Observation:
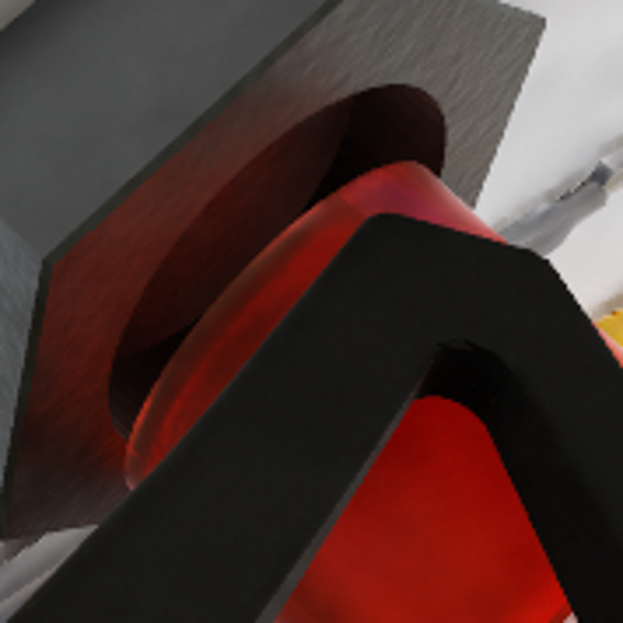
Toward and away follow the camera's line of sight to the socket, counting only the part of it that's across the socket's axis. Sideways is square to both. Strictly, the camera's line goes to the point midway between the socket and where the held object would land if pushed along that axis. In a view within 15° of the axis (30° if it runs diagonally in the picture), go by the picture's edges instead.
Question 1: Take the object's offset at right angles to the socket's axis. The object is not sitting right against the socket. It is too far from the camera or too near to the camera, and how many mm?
Too far from the camera, by 4.0 mm.
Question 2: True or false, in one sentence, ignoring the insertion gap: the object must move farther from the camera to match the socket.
False, it must not move farther from the camera.
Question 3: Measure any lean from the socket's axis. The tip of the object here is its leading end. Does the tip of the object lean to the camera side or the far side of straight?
It leans to the camera side, by 5°.
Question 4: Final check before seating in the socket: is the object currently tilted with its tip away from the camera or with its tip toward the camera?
It is tilted with its tip 5° toward the camera.
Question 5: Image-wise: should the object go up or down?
Up
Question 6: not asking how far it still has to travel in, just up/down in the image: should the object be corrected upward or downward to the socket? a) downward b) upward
b
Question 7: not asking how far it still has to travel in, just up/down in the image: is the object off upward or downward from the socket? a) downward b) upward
a
